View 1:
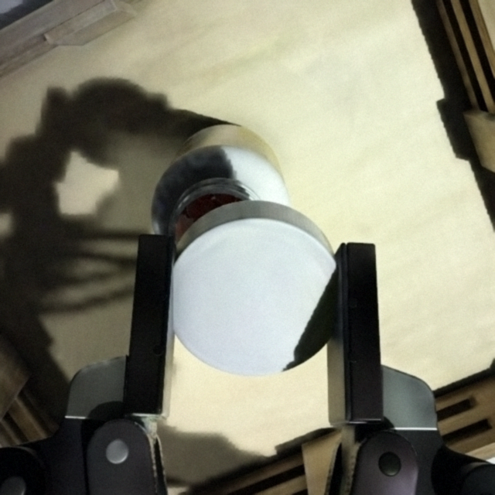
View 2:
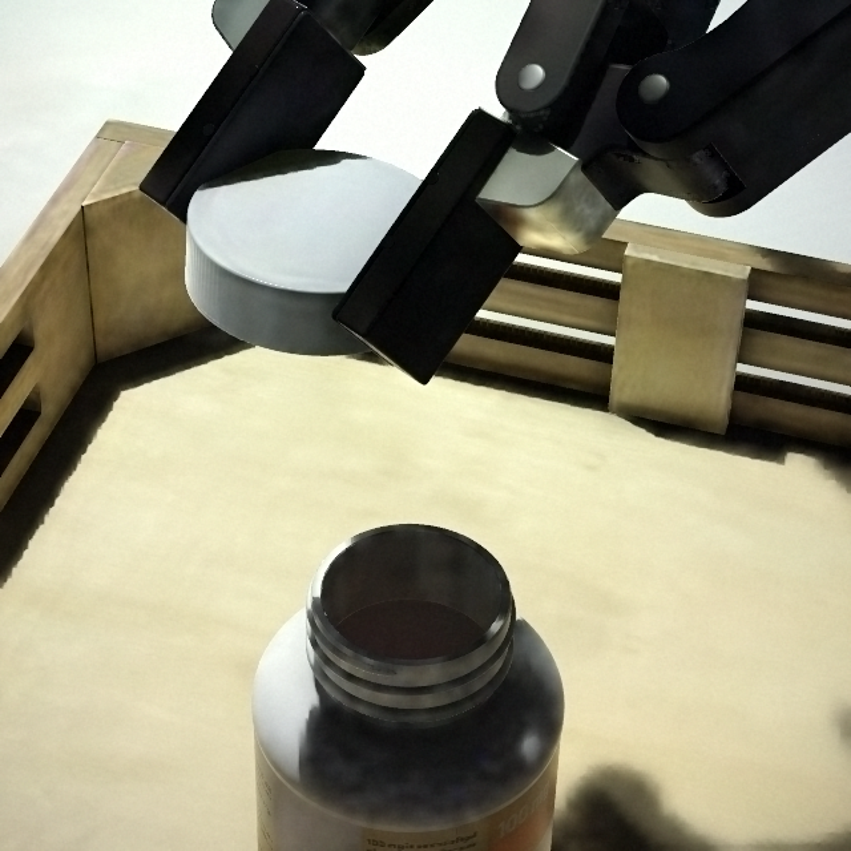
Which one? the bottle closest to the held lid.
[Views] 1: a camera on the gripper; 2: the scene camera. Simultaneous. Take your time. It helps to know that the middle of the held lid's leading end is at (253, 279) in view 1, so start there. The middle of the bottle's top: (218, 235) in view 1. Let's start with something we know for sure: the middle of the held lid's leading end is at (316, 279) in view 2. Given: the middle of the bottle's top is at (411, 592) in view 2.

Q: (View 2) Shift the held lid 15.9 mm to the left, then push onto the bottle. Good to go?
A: No. That move goes the wrong way. Tilt the held lid's rear end 3° to the left and 4° toward the viewer, pivoting on its leading end. Shift the held lid 15.9 mm to the right. Then slide it straight on.

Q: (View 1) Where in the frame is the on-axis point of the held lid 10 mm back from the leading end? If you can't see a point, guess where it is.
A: (254, 299)

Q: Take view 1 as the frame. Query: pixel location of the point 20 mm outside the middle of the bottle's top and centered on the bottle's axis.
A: (215, 254)

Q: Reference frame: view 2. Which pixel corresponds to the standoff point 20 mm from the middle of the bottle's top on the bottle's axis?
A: (413, 508)

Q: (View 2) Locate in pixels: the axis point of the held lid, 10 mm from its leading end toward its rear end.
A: (319, 224)

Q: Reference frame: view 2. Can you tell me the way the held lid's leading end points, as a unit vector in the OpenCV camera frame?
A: [-0.07, 0.79, 0.61]

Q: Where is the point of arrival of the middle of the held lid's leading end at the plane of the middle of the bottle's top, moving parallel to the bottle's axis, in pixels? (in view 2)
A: (318, 592)

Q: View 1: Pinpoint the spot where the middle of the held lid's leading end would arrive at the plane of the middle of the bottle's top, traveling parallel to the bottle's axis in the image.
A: (250, 205)
